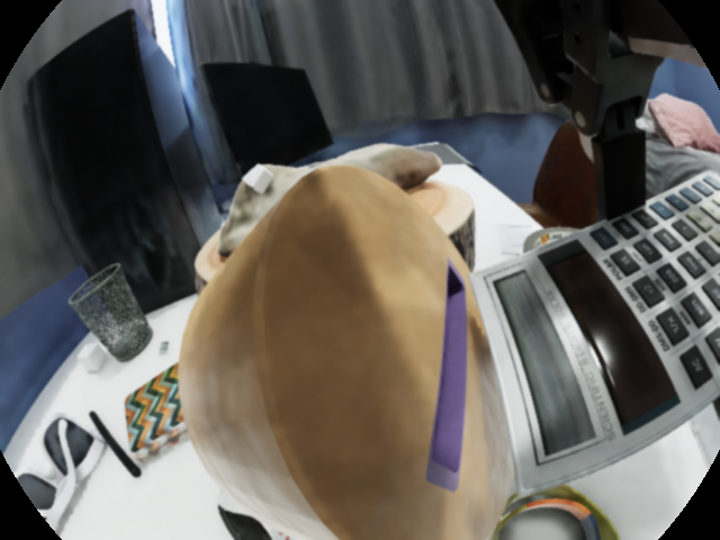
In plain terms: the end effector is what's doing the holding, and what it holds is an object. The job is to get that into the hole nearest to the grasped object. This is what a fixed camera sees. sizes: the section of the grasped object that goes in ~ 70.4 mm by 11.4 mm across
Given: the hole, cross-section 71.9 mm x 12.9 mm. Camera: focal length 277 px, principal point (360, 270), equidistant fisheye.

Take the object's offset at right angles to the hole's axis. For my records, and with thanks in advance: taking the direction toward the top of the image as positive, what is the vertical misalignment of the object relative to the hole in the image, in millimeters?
-10 mm
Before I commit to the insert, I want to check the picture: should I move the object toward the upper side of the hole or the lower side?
Move it toward the upper side in the picture.
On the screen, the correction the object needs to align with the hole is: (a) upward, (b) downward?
(a) upward
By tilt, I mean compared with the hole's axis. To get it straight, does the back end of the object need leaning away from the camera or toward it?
Toward the camera
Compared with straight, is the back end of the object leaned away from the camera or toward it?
Away from the camera
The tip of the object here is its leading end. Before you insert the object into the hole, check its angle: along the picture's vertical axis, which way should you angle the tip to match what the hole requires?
Down
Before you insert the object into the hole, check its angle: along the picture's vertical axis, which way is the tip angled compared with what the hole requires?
Up
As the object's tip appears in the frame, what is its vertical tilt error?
Tip tilted up
